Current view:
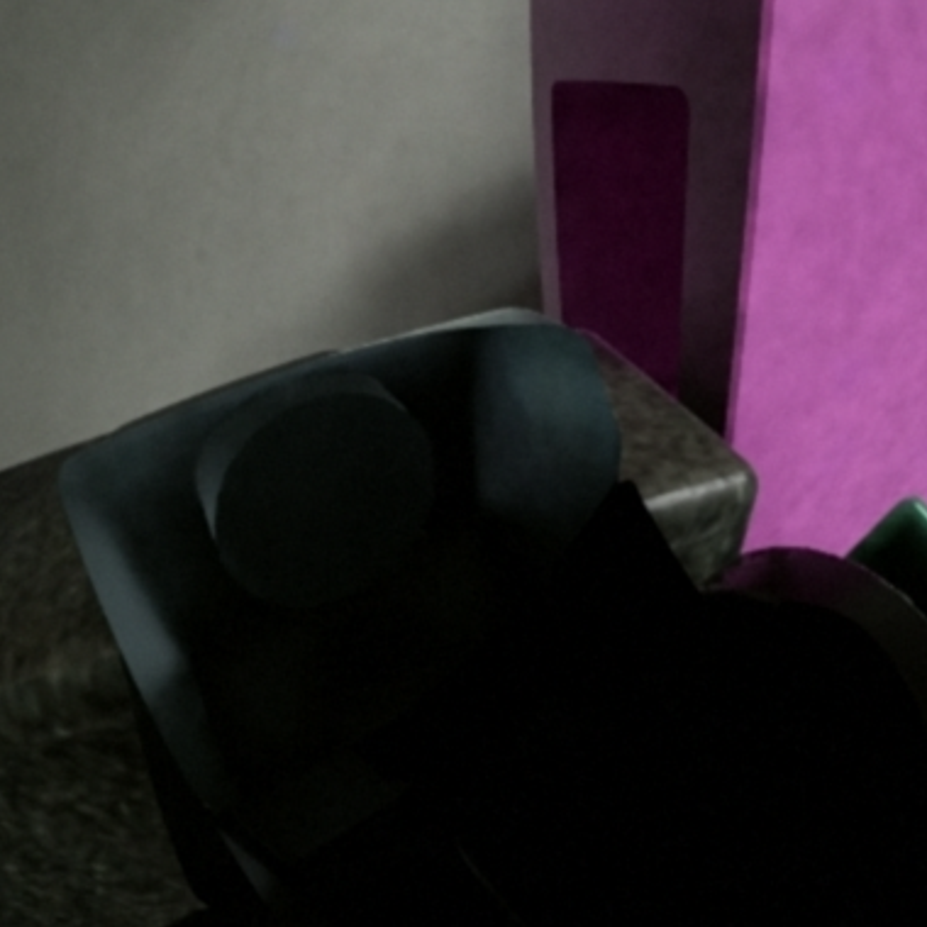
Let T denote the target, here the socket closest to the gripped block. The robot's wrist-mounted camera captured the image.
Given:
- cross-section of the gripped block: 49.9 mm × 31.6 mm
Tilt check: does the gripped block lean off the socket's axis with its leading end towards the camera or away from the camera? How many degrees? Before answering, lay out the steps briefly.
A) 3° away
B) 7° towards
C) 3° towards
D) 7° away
If it were straight, the gripped block would be seen about 72° from end-on
It's seen about 65° from end-on
Its tail end leans 72 - 65 = 7° towards the camera, so its leading end points away from the camera
=> D

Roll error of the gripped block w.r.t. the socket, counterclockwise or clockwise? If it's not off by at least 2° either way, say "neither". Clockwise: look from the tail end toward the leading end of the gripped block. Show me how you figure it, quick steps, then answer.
Across its leading end, its midline runs from (582, 495) to (718, 664)
Matched to the socket, that would run from (582, 494) to (717, 665)
So it's rolled about 1° counterclockwise
=> neither

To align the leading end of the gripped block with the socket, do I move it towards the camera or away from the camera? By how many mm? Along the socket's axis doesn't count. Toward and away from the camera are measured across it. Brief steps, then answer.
Leading end at (641, 570), socket at (607, 299)
Gap along the axis ≈ 5.5 mm
Pushed straight in, it lands at (680, 553)
Its miss has a component of 6.6 px away from the camera
Scale that way ≈ 3.34 px/mm
Offset = 6.6 / 3.34 = 2.0 mm
=> Towards, 2.0 mm

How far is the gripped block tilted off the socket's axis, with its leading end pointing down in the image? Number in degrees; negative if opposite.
+5

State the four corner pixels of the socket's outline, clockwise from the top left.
(550, 79), (691, 87), (671, 539), (568, 411)

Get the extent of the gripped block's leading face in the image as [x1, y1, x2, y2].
[577, 322, 775, 768]

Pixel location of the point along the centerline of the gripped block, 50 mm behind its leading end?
(220, 706)

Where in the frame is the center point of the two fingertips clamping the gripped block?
(302, 626)

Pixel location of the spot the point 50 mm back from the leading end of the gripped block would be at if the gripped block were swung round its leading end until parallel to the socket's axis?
(246, 724)

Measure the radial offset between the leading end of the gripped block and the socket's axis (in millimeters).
31.6 mm
